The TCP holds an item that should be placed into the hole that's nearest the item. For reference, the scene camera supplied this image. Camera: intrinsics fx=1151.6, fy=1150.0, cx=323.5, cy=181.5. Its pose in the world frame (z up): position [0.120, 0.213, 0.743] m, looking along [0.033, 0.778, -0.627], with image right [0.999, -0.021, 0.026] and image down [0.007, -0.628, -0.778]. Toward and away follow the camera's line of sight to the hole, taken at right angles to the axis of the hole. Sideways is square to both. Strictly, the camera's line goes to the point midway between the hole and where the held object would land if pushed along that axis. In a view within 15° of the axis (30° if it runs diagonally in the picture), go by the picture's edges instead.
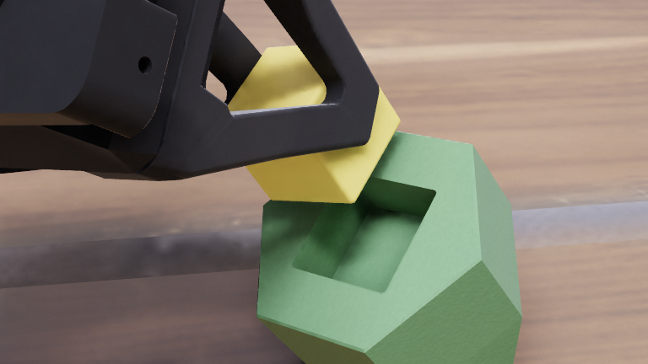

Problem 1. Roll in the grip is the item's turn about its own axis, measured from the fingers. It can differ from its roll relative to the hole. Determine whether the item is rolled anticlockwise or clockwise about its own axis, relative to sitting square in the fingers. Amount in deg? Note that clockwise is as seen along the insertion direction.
anticlockwise, 1°

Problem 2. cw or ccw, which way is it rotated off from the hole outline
ccw

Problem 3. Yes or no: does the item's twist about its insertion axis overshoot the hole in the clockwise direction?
No

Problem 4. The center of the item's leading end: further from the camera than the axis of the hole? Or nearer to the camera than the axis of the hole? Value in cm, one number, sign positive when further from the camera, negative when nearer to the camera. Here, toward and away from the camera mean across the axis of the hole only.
1.72

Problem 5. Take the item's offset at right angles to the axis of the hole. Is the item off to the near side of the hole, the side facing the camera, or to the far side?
far

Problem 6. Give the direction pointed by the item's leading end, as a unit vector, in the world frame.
[0.50, 0.02, -0.86]

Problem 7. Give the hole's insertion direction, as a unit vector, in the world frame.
[0.48, 0.19, -0.86]

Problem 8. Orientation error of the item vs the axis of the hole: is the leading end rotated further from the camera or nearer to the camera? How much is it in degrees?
nearer, 9°

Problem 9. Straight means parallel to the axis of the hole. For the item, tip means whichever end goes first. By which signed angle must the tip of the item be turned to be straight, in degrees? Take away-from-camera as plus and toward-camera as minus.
+9°

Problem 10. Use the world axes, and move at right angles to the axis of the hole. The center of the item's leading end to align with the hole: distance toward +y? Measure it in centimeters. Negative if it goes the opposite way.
-1.75

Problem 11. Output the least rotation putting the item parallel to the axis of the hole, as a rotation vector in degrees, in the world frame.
[8, 1, 5]

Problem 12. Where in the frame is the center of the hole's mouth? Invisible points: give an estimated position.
x=363, y=229

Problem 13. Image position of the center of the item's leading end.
x=336, y=161

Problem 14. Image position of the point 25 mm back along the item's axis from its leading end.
x=283, y=87

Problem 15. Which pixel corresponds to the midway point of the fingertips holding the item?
x=324, y=115

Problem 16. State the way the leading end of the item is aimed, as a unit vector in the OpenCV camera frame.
[0.48, 0.66, 0.58]

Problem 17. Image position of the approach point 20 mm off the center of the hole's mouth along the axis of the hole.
x=323, y=181

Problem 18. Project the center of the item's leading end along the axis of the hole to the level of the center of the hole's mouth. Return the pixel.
x=346, y=174

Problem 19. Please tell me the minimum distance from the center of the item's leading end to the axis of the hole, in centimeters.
1.79 cm
